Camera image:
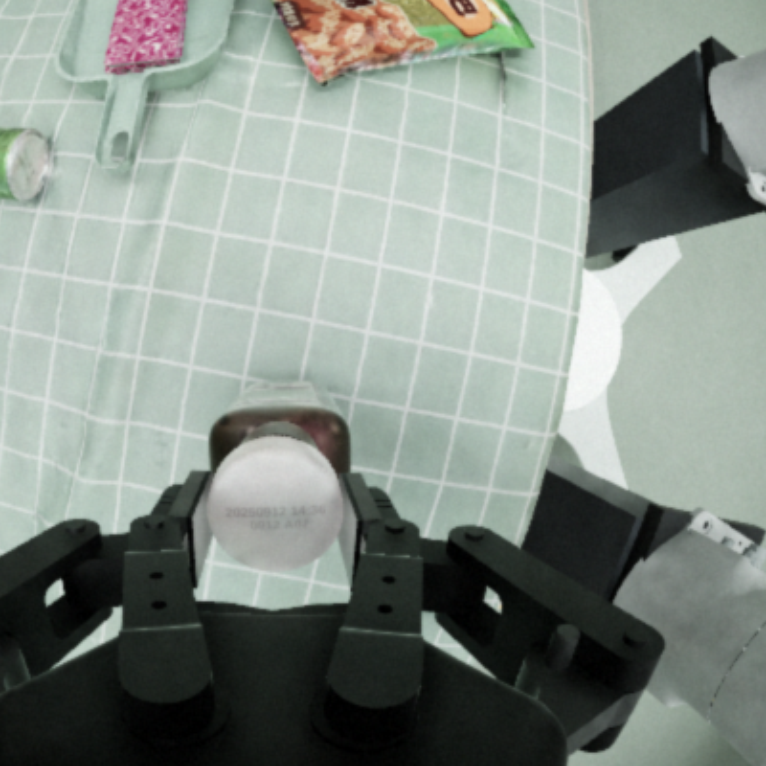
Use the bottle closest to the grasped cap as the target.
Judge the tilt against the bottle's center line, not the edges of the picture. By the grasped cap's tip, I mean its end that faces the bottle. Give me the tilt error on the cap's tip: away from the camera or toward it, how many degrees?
Toward the camera, 4°
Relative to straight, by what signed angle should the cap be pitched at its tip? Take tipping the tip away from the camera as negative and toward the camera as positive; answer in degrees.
-4°
